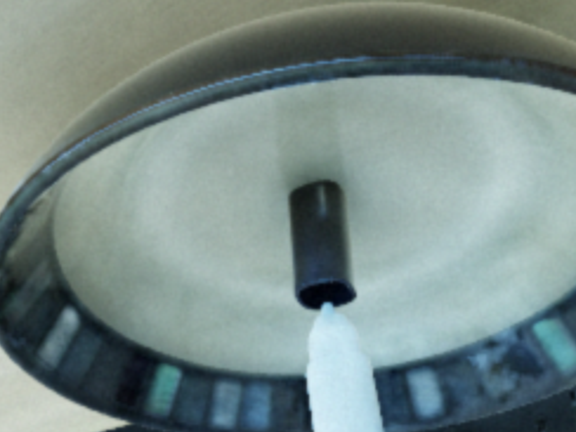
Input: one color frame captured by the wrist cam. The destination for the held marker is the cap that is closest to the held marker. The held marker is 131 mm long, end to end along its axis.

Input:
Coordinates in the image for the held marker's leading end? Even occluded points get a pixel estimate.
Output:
[327, 304]

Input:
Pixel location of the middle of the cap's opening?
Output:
[325, 295]

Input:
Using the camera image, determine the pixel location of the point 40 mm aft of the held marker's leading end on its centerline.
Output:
[345, 416]

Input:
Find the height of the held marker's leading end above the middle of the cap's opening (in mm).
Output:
2.5 mm

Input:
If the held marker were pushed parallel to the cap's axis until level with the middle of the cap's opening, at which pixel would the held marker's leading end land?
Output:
[326, 297]

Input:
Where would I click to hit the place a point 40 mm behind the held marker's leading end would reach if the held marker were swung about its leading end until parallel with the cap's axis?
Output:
[338, 430]

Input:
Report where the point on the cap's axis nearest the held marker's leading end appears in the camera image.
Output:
[326, 302]

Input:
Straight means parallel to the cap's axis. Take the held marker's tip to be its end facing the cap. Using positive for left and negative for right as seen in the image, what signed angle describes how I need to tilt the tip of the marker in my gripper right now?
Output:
-3°

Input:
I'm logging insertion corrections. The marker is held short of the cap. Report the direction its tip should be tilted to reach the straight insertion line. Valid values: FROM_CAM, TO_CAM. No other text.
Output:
TO_CAM

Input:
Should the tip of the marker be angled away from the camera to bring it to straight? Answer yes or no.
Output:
no
